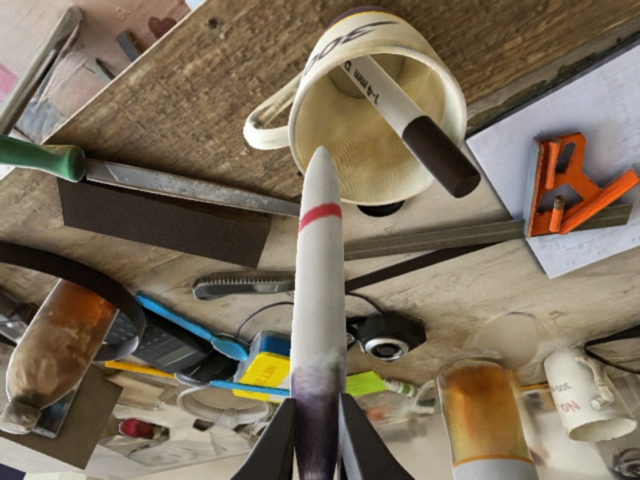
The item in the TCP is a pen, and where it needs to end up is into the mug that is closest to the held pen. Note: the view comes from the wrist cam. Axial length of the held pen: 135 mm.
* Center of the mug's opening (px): [375, 137]
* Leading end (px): [322, 146]
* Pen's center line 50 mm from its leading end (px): [320, 230]
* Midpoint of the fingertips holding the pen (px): [316, 414]
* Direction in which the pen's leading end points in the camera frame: [0.01, -0.78, 0.62]
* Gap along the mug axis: 12.9 mm
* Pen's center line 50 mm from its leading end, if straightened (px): [320, 220]
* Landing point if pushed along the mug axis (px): [322, 132]
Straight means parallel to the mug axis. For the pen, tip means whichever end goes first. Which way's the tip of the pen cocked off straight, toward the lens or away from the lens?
Toward
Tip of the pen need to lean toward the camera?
No
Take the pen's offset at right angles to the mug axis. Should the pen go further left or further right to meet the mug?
right
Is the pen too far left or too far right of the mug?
left
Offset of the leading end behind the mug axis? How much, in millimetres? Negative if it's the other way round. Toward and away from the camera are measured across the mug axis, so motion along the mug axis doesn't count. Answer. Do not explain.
-5.8
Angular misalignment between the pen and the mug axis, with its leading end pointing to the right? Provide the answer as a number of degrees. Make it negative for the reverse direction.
1
